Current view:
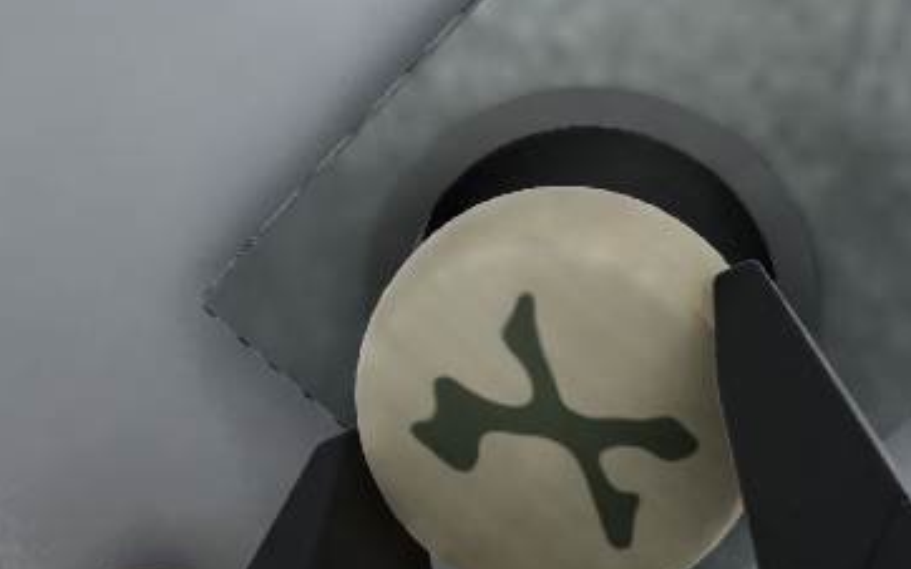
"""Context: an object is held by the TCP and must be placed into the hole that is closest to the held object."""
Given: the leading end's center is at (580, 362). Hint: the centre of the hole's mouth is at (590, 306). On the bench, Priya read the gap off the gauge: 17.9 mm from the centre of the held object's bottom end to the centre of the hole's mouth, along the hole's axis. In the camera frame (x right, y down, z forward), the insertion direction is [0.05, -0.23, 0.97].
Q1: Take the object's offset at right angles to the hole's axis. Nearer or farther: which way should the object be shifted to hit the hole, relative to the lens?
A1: Farther
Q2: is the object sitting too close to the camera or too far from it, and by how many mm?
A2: too close to the camera, 1.6 mm
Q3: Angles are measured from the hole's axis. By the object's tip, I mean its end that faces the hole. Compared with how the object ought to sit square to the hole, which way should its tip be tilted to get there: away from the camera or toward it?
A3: Away from the camera
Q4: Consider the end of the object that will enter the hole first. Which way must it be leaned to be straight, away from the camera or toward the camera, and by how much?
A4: Away from the camera, 2°
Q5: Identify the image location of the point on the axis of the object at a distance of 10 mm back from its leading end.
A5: (558, 410)
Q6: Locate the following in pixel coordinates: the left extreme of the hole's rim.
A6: (408, 269)
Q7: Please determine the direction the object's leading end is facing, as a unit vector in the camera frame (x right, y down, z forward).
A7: [0.15, -0.24, 0.96]
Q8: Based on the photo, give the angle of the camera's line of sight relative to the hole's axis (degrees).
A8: 22
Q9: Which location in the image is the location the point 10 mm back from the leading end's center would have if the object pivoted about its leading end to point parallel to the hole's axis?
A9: (570, 410)
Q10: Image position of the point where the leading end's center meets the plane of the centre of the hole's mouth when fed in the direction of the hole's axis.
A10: (594, 291)
